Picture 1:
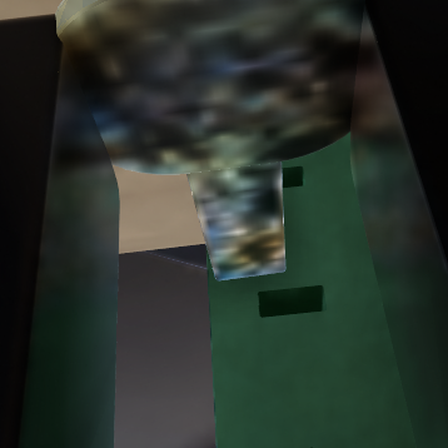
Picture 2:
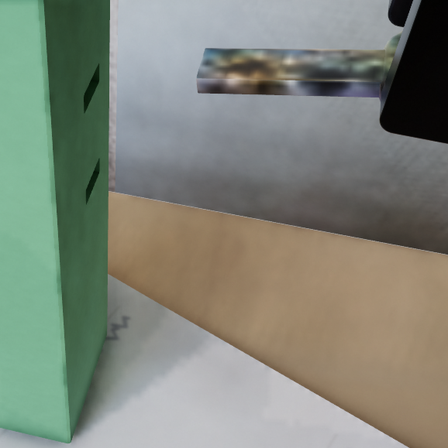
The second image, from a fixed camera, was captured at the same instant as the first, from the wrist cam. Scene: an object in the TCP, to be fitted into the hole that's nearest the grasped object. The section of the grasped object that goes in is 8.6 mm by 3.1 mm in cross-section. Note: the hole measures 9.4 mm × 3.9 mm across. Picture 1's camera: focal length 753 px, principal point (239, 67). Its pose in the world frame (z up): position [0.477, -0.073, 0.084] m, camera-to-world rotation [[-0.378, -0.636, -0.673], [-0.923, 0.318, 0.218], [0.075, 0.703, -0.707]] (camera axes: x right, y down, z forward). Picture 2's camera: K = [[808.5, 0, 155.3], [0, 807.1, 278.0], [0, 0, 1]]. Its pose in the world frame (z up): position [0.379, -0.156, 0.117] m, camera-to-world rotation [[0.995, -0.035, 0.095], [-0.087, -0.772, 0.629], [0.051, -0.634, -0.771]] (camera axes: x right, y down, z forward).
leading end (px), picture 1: (249, 264)
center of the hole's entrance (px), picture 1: (291, 301)
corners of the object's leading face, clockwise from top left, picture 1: (213, 256), (282, 247), (286, 272), (215, 281)
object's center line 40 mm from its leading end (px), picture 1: (224, 84)
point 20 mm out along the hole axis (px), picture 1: (287, 221)
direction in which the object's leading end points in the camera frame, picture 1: [0.06, 0.56, 0.83]
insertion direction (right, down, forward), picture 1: [0.07, 0.70, 0.71]
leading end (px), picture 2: (201, 70)
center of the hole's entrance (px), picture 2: (91, 88)
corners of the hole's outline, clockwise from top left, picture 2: (99, 62), (99, 81), (84, 114), (83, 95)
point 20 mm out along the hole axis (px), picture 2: (209, 110)
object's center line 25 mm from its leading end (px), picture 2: (357, 73)
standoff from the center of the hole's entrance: 17.3 mm
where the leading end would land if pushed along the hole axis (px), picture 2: (100, 51)
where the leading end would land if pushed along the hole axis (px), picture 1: (257, 329)
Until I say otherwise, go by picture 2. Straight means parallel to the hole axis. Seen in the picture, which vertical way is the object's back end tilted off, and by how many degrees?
Up, 8.5°
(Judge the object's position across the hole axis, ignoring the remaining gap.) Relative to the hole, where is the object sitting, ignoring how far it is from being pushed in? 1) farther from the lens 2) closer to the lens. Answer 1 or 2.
1
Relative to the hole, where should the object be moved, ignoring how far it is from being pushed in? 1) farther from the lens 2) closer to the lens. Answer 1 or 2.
2
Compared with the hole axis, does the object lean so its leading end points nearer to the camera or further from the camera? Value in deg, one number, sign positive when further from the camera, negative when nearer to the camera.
6.6
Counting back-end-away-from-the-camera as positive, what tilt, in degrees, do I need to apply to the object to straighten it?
6.6 degrees
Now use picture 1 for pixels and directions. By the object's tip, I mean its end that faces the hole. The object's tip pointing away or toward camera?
away
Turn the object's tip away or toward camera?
toward
